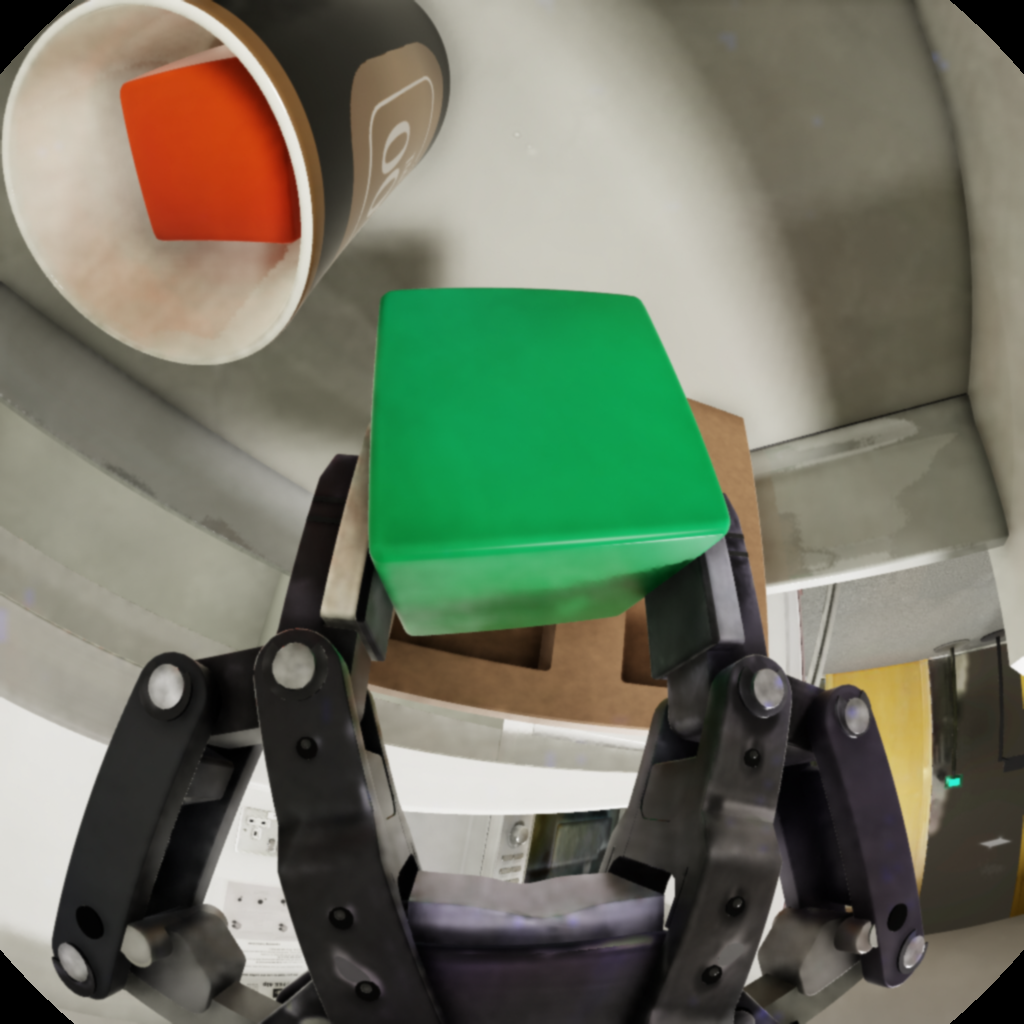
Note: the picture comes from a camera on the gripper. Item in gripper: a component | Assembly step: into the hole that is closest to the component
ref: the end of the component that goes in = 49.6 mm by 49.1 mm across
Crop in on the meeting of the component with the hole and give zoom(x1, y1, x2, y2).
zoom(230, 330, 670, 770)
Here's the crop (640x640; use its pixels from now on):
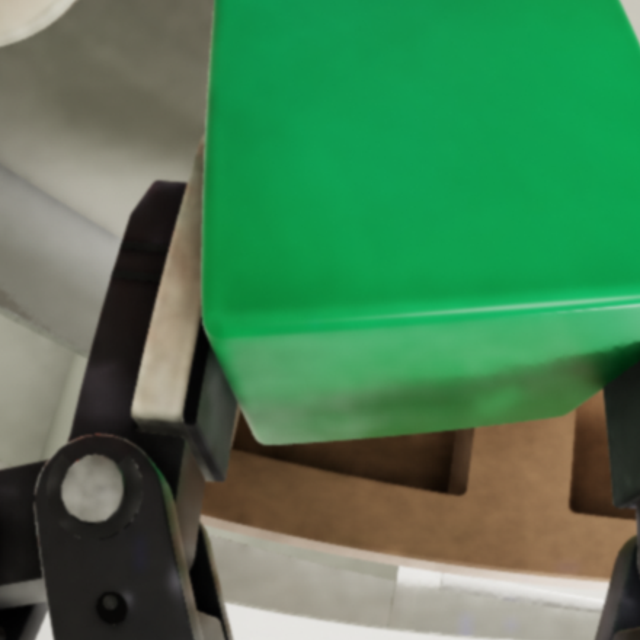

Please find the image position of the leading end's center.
(398, 286)

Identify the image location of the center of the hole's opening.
(366, 358)

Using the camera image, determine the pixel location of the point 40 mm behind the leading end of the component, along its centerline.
(435, 138)

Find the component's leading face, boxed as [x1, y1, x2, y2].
[245, 156, 568, 448]

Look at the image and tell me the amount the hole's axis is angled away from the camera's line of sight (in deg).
21°

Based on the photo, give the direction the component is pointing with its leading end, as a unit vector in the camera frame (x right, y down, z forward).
[-0.12, 0.44, 0.89]

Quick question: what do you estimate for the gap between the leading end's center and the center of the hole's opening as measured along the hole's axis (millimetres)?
36 mm

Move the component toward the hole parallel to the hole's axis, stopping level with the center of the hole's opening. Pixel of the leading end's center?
(369, 359)

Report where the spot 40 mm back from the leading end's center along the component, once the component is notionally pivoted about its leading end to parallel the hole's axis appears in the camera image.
(458, 134)

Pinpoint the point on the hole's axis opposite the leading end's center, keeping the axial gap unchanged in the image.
(394, 284)

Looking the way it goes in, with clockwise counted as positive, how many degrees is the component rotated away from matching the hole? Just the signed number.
-16

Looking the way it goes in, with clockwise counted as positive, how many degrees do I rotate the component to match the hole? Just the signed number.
+16

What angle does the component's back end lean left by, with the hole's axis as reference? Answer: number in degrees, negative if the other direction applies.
+3

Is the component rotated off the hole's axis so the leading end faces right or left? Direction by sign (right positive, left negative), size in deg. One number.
+3

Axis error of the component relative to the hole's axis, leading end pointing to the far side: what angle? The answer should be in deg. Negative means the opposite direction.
+3

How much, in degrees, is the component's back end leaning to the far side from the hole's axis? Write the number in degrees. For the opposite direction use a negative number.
-3

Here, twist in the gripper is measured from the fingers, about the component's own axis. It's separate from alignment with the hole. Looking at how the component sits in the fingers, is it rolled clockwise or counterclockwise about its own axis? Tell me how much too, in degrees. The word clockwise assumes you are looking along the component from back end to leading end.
Counterclockwise, 10°

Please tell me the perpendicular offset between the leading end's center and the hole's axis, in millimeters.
1 mm
